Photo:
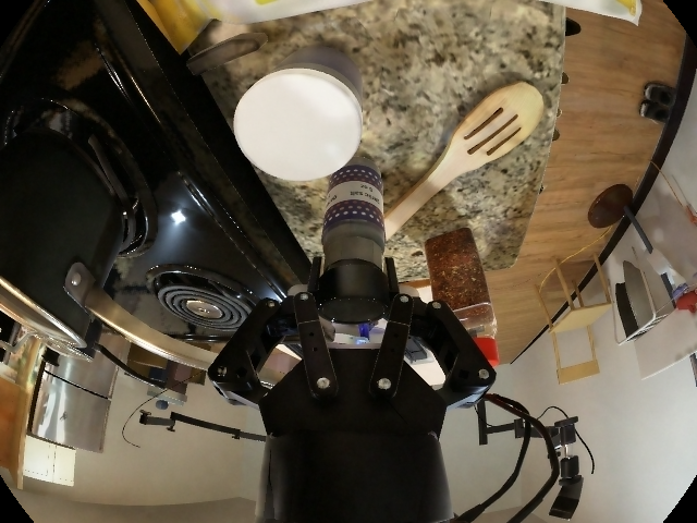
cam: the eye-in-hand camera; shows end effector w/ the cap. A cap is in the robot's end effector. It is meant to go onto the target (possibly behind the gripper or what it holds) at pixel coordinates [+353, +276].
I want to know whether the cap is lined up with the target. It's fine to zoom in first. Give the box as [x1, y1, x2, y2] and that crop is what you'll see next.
[280, 210, 410, 340]
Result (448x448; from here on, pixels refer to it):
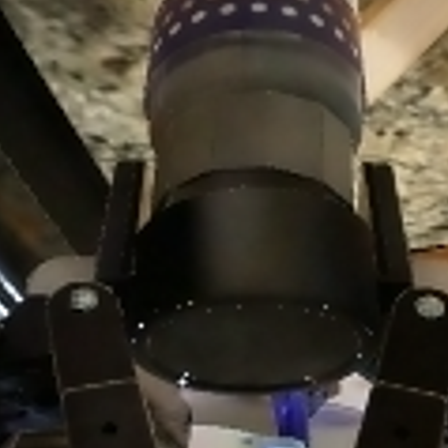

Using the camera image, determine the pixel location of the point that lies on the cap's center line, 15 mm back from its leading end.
(255, 322)

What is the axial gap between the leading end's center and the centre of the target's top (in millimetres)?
5.8

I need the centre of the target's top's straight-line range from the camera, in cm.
18.4 cm

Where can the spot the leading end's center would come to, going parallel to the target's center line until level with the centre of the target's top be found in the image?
(257, 222)

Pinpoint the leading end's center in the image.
(256, 249)

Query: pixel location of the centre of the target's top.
(254, 227)

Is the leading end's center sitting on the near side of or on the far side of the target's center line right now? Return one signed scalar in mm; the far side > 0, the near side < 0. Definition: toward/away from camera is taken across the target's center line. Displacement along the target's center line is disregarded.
-1.6

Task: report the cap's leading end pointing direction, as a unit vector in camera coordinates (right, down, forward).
[0.03, -0.83, 0.56]

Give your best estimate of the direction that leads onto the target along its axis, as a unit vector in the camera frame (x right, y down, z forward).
[0.03, -0.81, 0.58]
